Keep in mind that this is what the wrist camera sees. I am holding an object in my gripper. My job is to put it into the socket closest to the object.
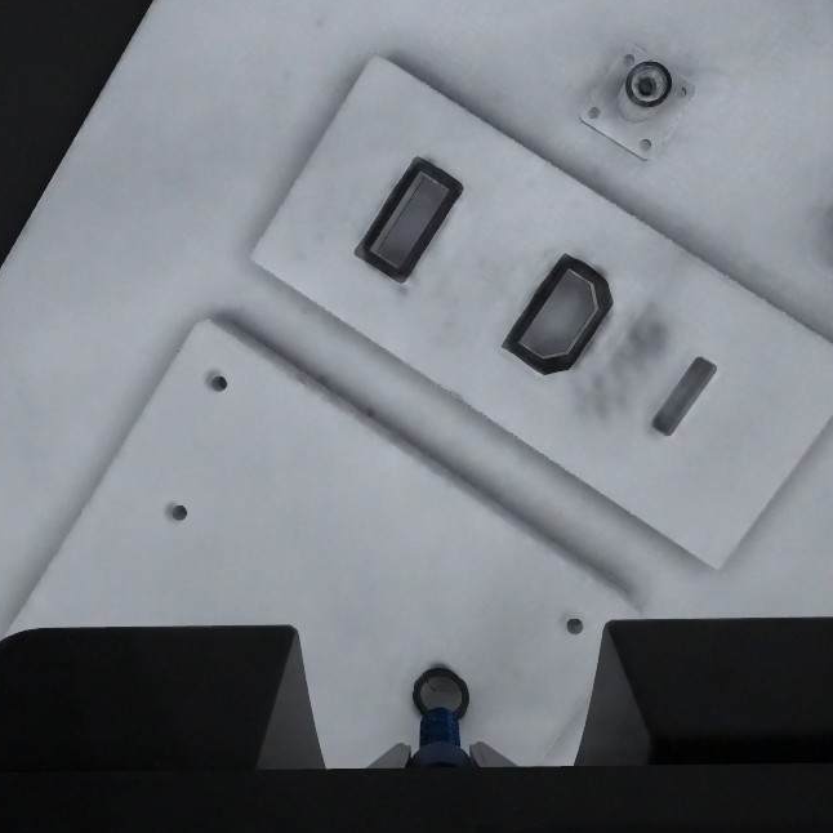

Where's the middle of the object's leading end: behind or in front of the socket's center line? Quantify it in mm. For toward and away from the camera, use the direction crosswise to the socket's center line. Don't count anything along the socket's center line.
5.0 mm behind

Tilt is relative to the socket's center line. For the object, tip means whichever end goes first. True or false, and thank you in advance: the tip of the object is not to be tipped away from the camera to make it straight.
True

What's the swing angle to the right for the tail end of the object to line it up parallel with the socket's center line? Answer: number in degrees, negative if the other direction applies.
-5

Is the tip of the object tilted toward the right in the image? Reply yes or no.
no

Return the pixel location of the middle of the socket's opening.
(441, 696)

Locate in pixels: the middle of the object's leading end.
(439, 725)

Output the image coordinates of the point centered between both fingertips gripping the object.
(436, 763)

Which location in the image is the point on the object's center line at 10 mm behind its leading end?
(440, 748)

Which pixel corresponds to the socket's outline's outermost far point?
(437, 716)

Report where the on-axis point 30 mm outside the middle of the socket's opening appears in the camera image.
(424, 782)

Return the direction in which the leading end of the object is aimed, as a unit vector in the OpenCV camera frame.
[0.01, 0.03, 1.00]

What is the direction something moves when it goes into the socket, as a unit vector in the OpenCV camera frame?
[0.12, -0.06, 0.99]

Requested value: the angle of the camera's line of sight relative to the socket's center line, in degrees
28

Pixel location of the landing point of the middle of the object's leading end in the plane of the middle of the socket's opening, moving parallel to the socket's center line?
(440, 719)

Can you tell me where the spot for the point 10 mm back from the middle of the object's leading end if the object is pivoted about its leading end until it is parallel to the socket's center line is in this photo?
(434, 752)
